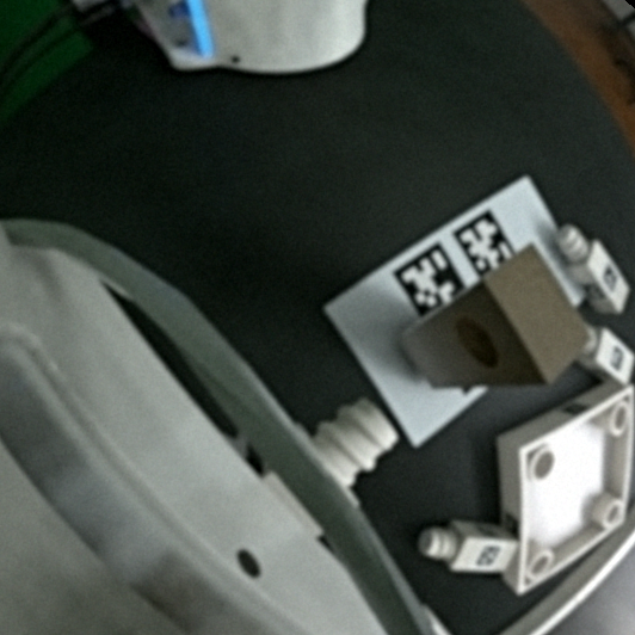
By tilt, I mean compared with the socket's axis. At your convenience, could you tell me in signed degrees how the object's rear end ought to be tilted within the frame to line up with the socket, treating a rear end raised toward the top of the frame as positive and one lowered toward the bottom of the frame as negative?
+2.8°
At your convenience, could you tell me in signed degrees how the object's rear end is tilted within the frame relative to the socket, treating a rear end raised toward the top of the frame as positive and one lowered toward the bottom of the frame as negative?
-2.8°
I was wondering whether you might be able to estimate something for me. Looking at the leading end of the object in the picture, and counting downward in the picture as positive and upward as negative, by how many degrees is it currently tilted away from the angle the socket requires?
-2.8°
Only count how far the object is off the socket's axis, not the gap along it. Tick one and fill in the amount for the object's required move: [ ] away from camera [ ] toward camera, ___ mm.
Away from camera, 8.6 mm
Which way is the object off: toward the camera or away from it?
Toward the camera, 8.6 mm.
